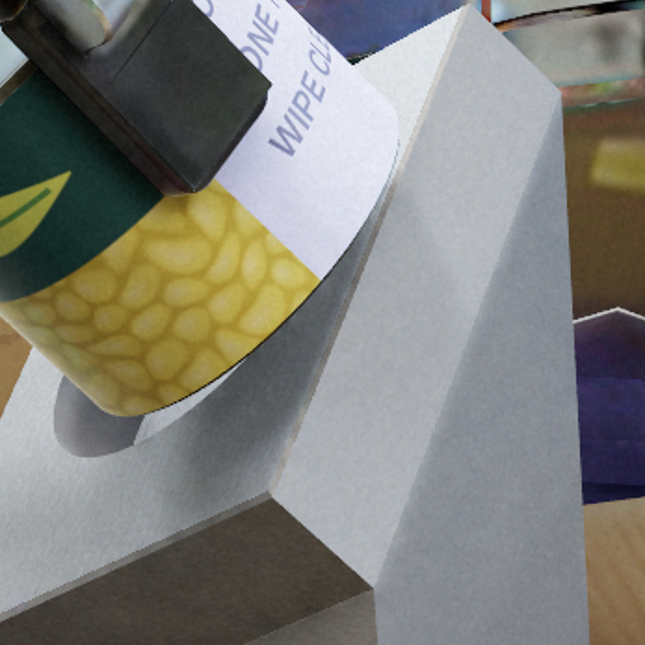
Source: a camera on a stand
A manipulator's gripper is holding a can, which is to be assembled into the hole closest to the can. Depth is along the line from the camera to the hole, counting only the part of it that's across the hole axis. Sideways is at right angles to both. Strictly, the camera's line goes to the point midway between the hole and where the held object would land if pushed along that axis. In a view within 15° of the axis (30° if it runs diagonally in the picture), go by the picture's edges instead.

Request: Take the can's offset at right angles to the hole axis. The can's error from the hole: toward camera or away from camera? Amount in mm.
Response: Toward camera, 36.3 mm.
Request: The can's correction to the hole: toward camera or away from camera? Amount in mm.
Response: Away from camera, 36.3 mm.
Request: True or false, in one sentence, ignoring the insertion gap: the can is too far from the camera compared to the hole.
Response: False, it is not too far from the camera.
